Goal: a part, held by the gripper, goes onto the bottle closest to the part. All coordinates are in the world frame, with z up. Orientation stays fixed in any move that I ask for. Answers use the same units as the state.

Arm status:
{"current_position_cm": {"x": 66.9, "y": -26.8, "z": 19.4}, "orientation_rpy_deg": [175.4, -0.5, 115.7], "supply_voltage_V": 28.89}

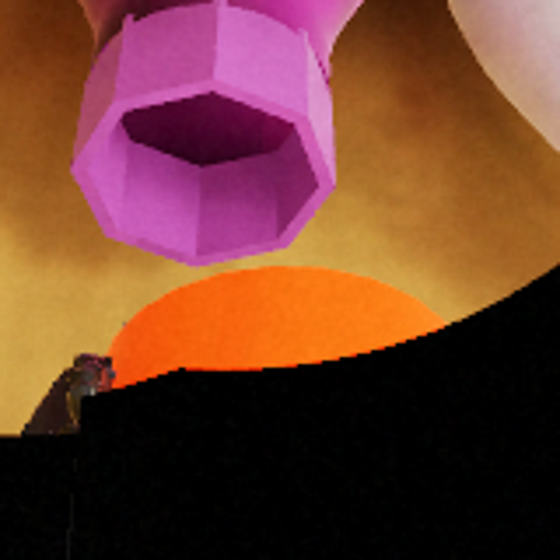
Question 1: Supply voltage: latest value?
28.89 V

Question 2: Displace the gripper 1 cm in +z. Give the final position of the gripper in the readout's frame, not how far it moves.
{"x": 66.9, "y": -26.8, "z": 20.4}

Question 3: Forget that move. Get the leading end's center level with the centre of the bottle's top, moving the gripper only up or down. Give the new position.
{"x": 66.9, "y": -26.8, "z": 17.2}
